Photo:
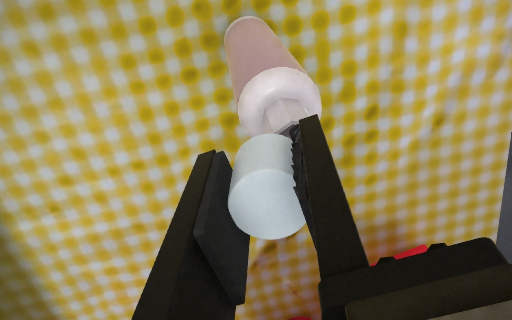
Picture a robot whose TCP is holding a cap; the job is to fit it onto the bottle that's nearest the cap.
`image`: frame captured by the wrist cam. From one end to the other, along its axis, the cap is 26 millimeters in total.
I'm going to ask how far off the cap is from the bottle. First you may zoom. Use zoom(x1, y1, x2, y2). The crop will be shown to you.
zoom(160, 80, 360, 280)
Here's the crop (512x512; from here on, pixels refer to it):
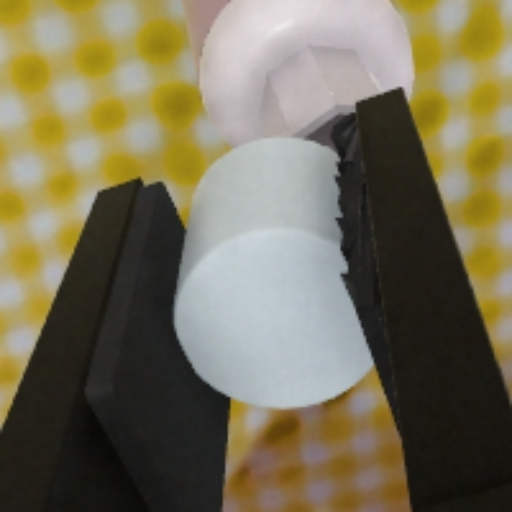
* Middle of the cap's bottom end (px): (282, 220)
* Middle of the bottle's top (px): (349, 164)
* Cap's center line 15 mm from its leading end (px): (281, 276)
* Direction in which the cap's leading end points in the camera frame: [0.03, -0.47, 0.88]
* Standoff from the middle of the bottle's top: 9.9 mm
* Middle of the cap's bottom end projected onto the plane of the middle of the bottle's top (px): (271, 185)
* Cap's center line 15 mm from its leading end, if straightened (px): (301, 282)
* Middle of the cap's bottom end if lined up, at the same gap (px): (364, 199)
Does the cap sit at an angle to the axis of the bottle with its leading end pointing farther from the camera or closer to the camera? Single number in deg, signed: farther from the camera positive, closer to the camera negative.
7
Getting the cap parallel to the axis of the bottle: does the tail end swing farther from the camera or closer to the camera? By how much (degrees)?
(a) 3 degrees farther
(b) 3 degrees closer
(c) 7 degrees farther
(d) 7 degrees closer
c
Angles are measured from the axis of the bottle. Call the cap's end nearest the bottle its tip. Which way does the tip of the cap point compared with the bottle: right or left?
Right
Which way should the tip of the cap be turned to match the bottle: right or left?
Left
